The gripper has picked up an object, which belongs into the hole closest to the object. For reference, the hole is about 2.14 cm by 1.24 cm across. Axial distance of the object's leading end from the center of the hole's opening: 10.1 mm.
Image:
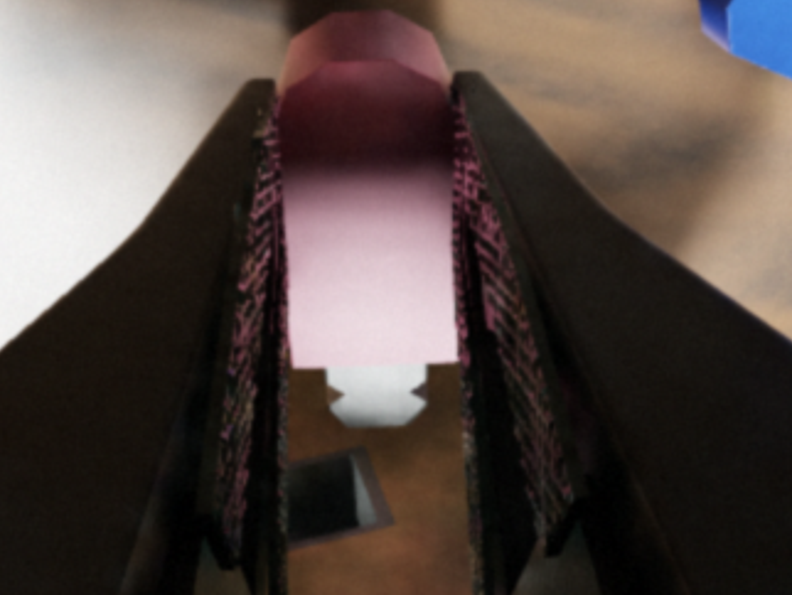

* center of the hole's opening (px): (289, 505)
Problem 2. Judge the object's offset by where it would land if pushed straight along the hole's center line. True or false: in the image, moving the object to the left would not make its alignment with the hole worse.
True
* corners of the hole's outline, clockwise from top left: (204, 486), (352, 454), (378, 521), (220, 557)
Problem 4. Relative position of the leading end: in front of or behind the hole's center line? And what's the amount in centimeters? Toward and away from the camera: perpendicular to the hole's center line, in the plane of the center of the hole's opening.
0.8 cm behind
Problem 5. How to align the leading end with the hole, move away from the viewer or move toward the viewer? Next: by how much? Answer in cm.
0.8 cm toward
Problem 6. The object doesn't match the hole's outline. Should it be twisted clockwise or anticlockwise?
anticlockwise
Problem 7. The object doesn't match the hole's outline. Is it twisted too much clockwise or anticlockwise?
clockwise
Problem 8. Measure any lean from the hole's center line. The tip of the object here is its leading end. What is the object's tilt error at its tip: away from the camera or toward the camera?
The tip is off by 2° toward the camera.
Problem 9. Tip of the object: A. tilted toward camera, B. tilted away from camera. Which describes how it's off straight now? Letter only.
A
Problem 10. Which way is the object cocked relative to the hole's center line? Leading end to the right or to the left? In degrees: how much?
0°
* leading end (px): (378, 414)
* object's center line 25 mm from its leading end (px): (372, 284)
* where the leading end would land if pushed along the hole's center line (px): (379, 454)
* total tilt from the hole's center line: 2°
